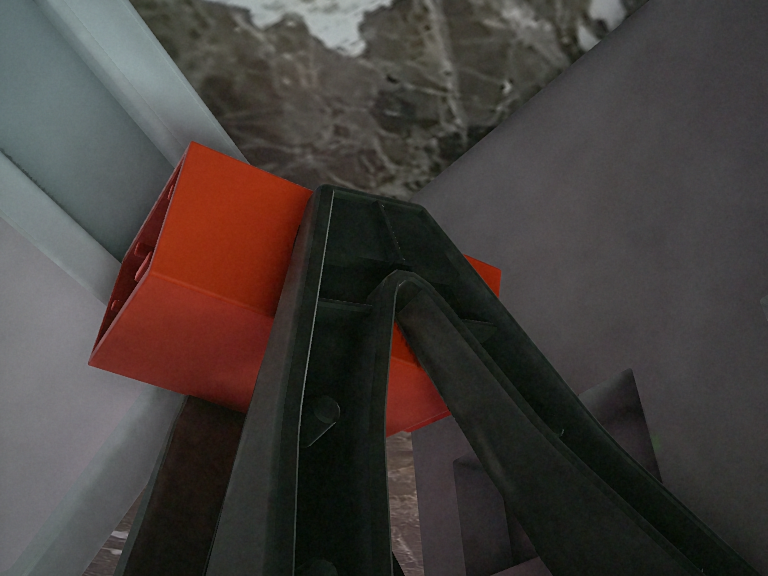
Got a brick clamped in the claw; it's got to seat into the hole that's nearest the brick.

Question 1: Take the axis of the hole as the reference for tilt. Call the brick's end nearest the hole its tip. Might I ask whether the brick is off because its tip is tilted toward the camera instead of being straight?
Yes
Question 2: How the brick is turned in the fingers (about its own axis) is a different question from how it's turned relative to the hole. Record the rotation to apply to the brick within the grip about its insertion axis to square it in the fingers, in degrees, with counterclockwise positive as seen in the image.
+14°
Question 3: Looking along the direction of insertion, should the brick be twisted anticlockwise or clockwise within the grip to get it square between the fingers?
anticlockwise
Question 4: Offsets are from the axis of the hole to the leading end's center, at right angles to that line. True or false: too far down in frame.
False
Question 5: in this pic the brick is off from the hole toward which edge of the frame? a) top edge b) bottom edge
a
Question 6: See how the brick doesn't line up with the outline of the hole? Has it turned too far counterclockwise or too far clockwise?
clockwise
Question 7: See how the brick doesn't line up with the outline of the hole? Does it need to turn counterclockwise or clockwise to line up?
counterclockwise
